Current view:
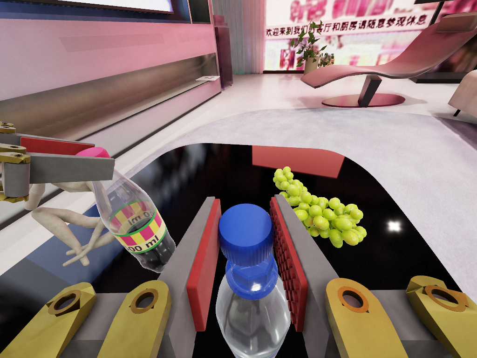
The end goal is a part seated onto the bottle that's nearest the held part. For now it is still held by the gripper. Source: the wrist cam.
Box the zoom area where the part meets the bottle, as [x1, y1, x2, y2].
[200, 200, 300, 300]
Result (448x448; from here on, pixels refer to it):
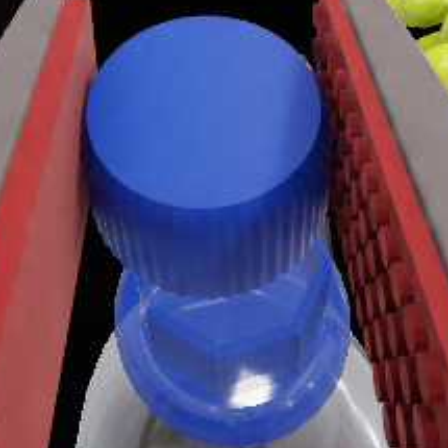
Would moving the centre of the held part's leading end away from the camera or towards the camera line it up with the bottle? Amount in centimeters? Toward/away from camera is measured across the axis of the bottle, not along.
towards, 0.77 cm
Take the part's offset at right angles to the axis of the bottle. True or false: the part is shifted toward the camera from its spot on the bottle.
False
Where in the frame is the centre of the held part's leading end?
[208, 179]
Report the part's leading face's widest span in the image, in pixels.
238 px
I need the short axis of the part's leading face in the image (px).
213 px
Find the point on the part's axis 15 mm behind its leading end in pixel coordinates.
[202, 106]
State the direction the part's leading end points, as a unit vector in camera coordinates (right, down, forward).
[0.07, 0.79, 0.62]
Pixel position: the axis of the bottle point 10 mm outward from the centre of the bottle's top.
[226, 206]
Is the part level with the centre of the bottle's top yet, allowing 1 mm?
no
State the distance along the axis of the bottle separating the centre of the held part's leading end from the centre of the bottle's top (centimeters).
0.32 cm
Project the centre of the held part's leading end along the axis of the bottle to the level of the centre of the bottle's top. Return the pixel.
[209, 192]
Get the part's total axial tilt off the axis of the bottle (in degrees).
1 degree
